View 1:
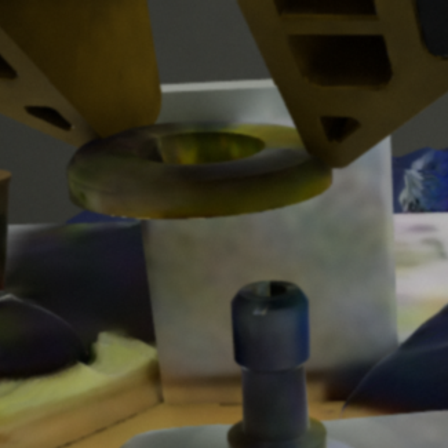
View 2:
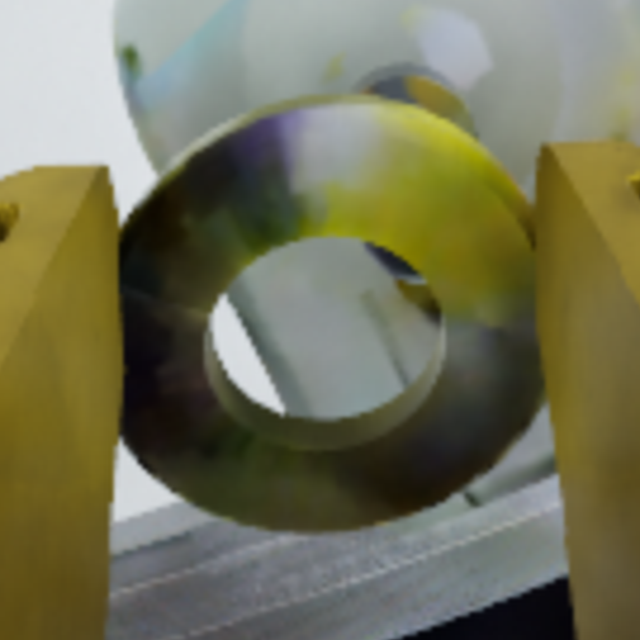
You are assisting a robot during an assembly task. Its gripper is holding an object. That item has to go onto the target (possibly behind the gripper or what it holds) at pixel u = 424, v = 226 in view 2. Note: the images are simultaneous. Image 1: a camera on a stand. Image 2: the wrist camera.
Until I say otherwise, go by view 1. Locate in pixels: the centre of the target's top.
(270, 290)

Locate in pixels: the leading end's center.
(201, 185)

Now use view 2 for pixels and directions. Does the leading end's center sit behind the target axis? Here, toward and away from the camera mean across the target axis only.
yes

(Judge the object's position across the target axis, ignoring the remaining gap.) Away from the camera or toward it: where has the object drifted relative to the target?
Away from it

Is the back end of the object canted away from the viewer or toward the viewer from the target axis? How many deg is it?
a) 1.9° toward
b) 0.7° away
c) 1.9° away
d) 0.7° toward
c

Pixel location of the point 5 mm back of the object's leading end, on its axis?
(321, 344)

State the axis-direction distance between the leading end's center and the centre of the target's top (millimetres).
15.1 mm

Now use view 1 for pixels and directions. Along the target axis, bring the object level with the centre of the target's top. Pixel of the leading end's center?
(208, 288)

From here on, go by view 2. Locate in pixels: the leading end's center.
(321, 316)

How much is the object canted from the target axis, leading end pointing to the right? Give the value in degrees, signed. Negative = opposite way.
-0.2

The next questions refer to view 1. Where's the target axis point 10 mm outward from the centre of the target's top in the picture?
(267, 221)

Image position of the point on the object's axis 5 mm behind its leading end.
(199, 150)

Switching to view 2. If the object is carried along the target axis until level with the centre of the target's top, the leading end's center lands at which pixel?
(322, 250)

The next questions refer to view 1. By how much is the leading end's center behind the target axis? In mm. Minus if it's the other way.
2.2

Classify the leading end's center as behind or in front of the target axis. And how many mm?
behind, 2.2 mm
